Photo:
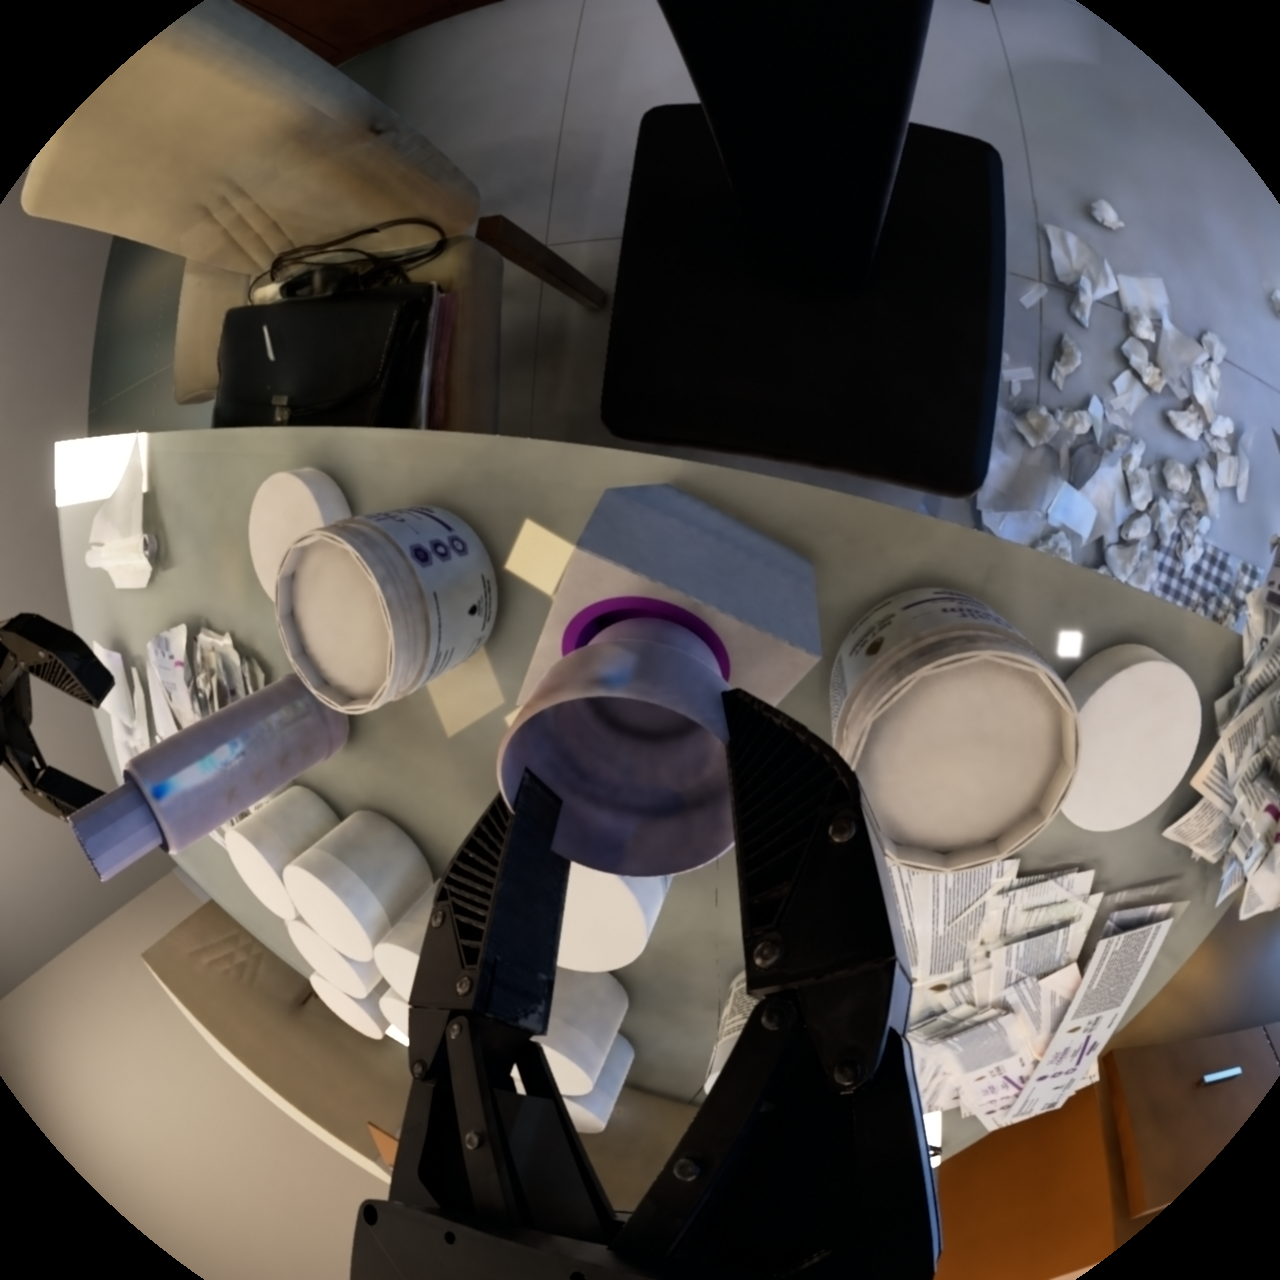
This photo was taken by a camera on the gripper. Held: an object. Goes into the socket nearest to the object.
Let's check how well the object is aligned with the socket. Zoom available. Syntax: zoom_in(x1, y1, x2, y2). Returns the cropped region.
zoom_in(450, 590, 780, 920)
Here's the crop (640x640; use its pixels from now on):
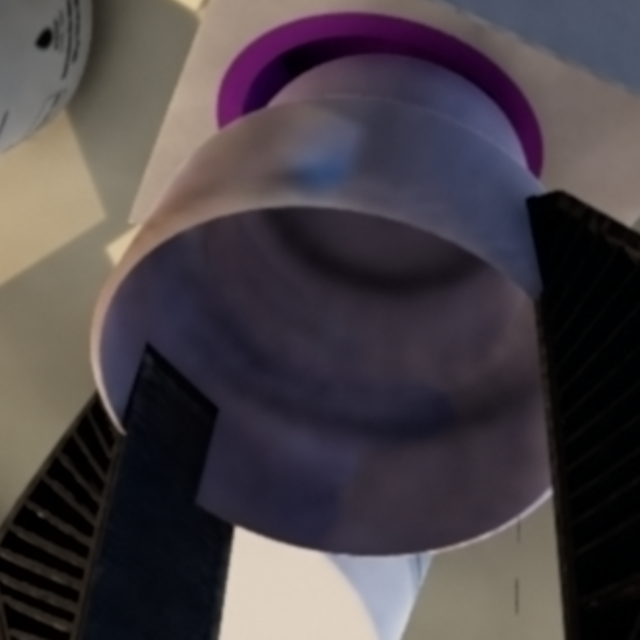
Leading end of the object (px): (388, 172)
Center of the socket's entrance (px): (376, 144)
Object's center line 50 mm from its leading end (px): (339, 376)
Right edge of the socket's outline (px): (511, 178)
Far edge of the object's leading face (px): (362, 275)
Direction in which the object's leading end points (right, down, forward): [0.14, -0.46, 0.88]
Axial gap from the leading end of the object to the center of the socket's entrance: 5.3 mm
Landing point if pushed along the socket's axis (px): (394, 150)
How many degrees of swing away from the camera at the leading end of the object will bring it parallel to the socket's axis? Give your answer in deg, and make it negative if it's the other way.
-15
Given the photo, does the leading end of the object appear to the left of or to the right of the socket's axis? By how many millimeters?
Right, 3.1 mm
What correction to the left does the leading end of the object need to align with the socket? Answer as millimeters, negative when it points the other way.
3.1
